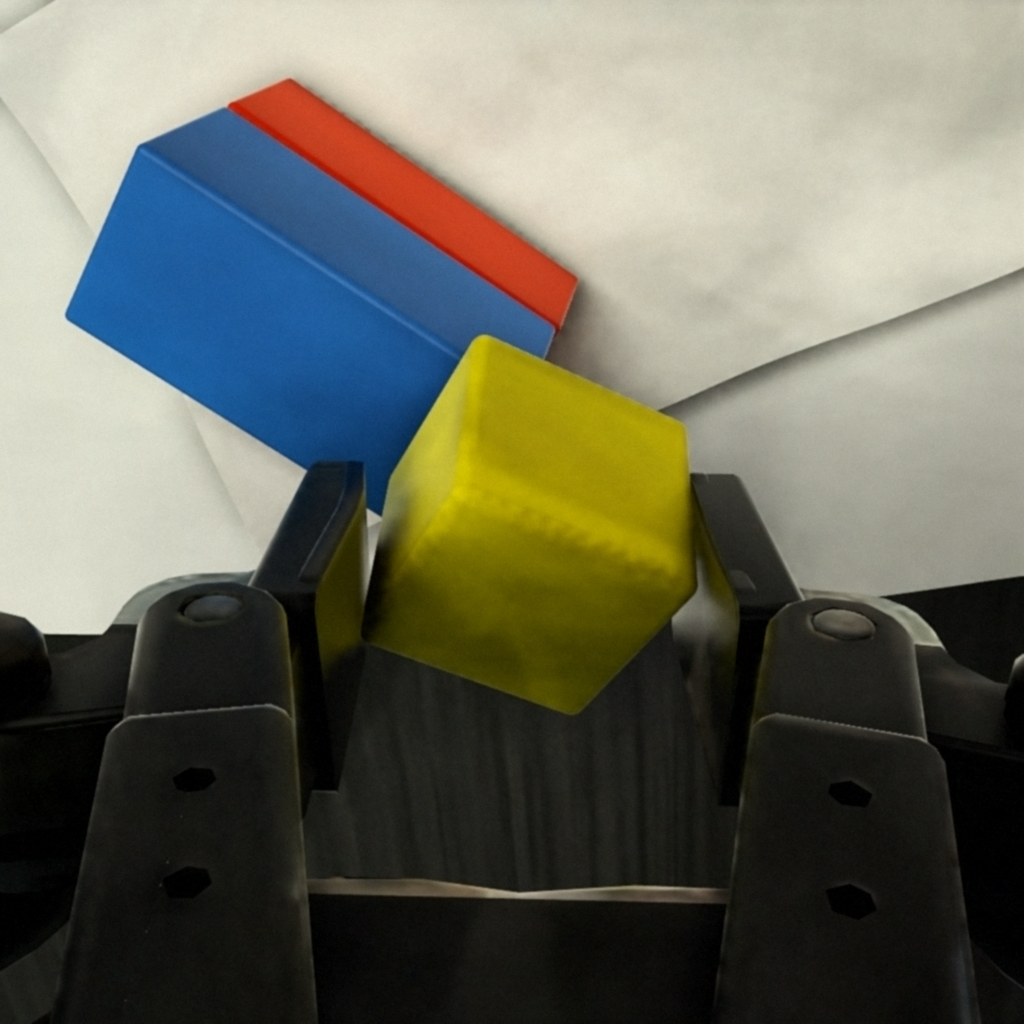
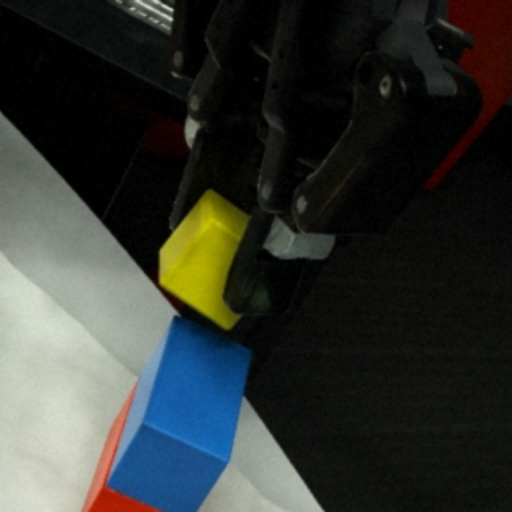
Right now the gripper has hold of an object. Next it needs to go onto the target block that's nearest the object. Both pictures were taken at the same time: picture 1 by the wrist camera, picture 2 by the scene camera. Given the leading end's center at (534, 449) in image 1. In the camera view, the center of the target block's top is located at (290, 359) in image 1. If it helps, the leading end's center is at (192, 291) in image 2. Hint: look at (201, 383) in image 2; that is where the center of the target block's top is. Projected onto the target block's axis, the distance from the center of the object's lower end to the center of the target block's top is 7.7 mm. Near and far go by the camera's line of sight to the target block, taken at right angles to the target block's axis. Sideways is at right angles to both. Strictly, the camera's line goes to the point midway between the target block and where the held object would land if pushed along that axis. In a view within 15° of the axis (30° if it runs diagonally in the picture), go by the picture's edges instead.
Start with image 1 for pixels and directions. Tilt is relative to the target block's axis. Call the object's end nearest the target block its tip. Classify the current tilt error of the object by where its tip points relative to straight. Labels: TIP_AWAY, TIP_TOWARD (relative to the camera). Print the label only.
TIP_TOWARD

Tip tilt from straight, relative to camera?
11° toward the camera.

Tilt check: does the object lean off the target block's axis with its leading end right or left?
left

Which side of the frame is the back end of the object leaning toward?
Right

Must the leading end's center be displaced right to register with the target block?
no

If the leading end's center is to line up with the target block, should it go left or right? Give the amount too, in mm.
left, 33 mm

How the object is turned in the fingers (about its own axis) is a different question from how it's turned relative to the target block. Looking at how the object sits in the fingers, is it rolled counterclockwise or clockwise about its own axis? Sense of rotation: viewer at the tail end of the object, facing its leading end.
clockwise

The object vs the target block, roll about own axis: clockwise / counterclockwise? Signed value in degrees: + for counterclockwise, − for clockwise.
+4

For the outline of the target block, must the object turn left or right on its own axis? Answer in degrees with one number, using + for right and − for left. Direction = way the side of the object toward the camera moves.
+4
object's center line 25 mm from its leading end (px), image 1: (523, 599)
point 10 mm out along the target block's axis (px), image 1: (264, 387)
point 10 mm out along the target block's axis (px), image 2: (215, 360)
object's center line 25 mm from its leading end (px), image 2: (239, 233)
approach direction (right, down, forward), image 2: [-0.46, 0.70, 0.55]
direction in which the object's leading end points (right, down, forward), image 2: [-0.62, 0.72, 0.30]
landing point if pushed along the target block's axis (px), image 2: (182, 309)
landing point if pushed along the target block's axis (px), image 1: (542, 425)

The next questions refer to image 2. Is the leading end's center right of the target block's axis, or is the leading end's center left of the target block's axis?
left

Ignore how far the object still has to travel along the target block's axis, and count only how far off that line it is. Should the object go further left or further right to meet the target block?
right
